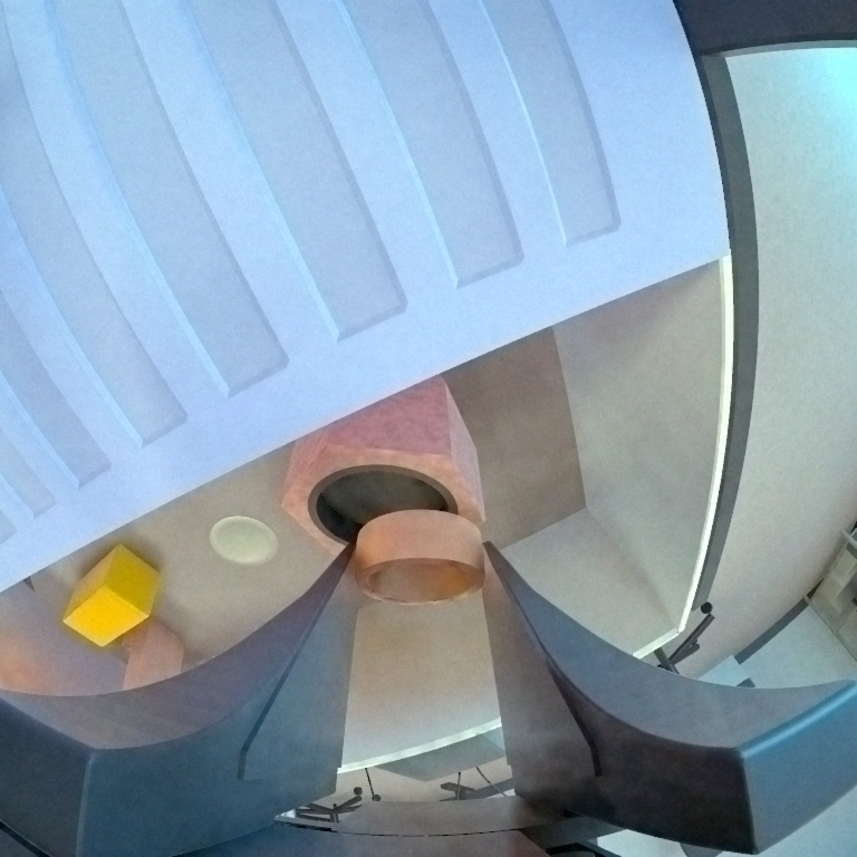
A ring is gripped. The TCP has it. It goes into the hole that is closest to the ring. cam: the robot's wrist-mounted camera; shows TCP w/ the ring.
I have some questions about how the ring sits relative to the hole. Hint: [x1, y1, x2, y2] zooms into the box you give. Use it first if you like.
[250, 360, 550, 660]
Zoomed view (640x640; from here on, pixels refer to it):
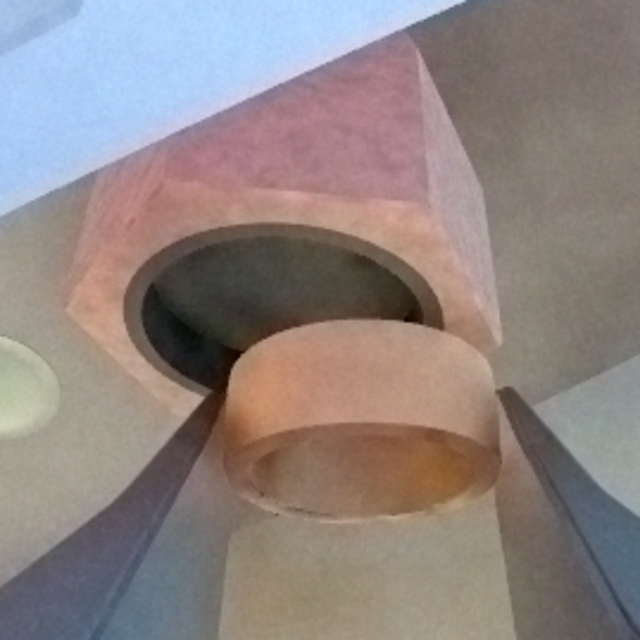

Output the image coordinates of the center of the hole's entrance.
[282, 331]

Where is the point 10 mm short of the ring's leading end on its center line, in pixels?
[362, 445]

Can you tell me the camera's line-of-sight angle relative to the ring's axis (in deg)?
63

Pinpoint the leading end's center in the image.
[361, 386]

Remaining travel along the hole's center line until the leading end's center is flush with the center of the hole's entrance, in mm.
3 mm

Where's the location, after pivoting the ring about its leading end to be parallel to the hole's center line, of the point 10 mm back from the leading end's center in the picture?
[361, 442]

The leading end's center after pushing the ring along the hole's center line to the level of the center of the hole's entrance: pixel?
[361, 371]

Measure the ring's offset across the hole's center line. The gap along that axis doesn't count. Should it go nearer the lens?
Yes

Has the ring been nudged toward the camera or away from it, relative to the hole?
Away from it

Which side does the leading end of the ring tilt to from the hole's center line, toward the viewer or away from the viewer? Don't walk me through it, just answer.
toward

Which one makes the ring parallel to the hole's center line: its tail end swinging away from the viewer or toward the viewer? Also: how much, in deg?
5 degrees toward

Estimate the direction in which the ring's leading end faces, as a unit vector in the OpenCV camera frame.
[-0.02, -0.73, 0.68]

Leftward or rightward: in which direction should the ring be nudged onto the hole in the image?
Leftward

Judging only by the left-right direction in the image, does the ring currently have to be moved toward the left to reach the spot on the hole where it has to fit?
Yes
